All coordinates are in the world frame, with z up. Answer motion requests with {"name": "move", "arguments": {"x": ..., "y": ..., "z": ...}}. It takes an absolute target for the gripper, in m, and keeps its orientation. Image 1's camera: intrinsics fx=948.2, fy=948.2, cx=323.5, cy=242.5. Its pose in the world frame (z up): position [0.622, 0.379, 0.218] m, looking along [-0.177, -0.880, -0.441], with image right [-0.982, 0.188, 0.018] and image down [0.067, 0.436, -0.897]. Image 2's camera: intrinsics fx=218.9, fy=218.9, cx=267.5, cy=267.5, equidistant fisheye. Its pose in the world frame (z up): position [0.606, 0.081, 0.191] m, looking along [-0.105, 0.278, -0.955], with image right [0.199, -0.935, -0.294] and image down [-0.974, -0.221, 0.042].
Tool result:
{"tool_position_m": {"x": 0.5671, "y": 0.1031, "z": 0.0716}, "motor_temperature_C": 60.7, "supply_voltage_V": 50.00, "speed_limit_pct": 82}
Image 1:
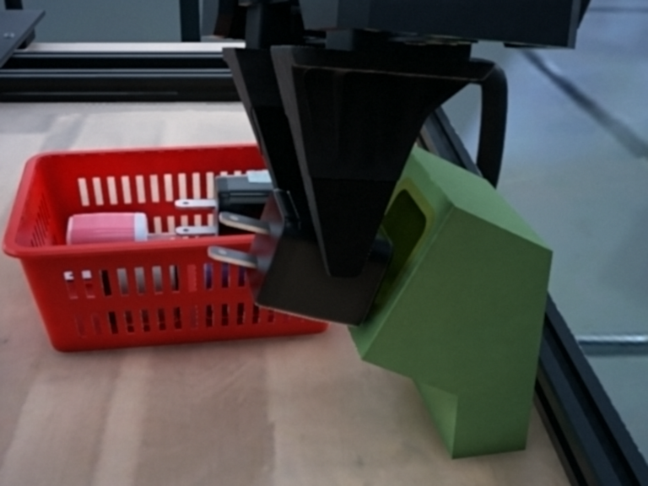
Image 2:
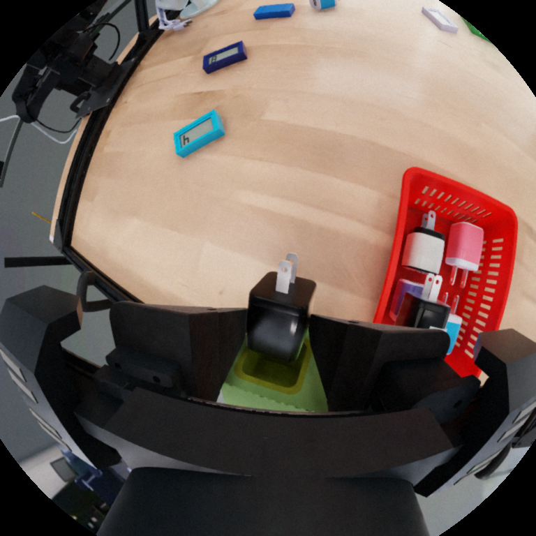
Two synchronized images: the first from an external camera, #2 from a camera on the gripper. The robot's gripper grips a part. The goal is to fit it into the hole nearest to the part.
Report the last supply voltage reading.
50.00 V

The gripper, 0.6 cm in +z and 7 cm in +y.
{"name": "move", "arguments": {"x": 0.5671, "y": 0.1731, "z": 0.0776}}
